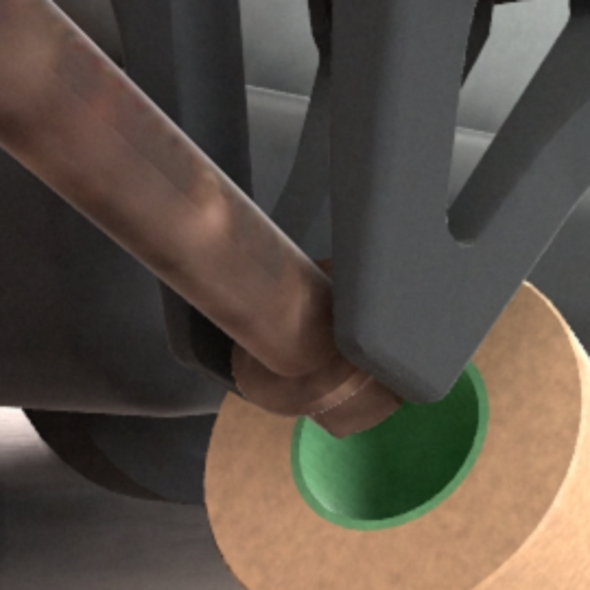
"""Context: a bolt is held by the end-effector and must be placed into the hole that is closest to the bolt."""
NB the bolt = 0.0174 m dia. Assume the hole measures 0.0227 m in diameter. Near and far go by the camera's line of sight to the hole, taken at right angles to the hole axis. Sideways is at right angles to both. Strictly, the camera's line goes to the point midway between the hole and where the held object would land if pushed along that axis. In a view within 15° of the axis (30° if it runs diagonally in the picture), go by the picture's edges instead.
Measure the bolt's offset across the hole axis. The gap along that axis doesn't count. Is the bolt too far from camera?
No
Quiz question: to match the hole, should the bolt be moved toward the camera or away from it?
Away from it
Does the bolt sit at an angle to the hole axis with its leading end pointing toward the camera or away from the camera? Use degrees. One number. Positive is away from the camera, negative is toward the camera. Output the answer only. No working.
-4.1
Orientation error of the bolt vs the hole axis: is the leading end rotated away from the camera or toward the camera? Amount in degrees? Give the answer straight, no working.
toward, 4.1°
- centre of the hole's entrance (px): (388, 429)
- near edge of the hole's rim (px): (447, 485)
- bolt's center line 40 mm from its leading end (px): (86, 130)
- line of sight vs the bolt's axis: 44.3°
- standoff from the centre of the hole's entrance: 14 mm
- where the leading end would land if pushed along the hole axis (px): (419, 436)
